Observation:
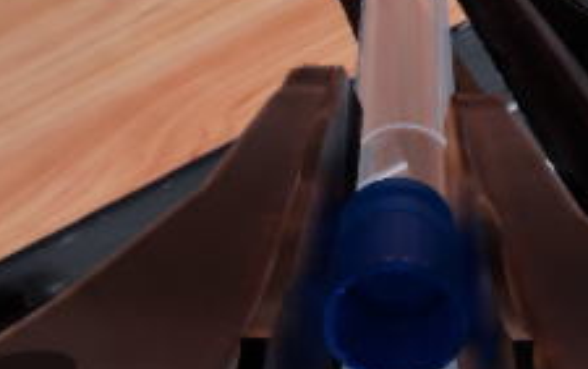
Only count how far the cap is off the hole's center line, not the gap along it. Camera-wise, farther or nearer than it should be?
Nearer
